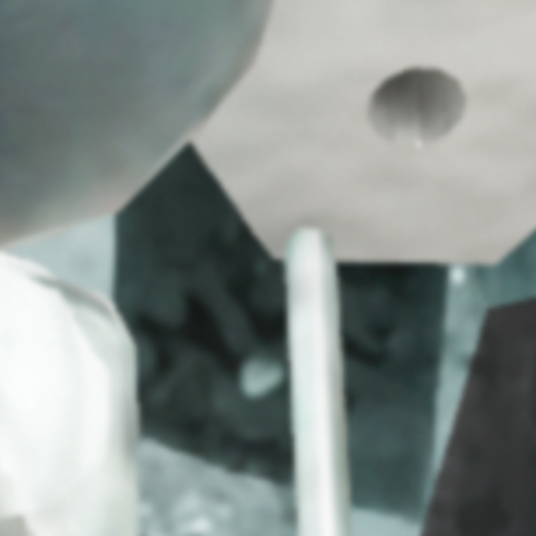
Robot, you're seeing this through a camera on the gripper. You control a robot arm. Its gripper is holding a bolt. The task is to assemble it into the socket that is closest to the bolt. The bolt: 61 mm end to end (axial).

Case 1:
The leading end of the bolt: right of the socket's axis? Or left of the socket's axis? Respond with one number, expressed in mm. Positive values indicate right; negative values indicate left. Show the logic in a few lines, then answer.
Leading end at [309, 239], socket at [416, 107]
Gap along the axis ≈ 10.7 mm
Pushed straight in, it lands at [306, 149]
Its miss has a component of 112.1 px left
Scale that way ≈ 11.3 px/mm
Offset = 112.1 / 11.3 = 9.9 mm
Answer: -9.9
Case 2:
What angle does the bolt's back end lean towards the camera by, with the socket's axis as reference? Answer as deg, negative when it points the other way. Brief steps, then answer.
If it were straight, the bolt would be seen about 47° from end-on
It's seen about 57° from end-on
Its back end leans 57 - 47 = 10° farther from the camera, so its leading end points closer to the camera
Answer: -10
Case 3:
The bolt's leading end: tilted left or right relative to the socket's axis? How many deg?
1° left
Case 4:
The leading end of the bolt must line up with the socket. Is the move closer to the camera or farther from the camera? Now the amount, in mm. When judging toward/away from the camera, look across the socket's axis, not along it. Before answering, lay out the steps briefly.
Leading end at [309, 239], socket at [416, 107]
Gap along the axis ≈ 10.7 mm
Pushed straight in, it lands at [306, 149]
Its miss has a component of 29.6 px farther from the camera
Scale that way ≈ 8.74 px/mm
Offset = 29.6 / 8.74 = 3.4 mm
Answer: 3.4 mm closer
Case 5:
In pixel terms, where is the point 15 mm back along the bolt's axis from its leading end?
[317, 393]
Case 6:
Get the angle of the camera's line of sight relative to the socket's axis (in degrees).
42
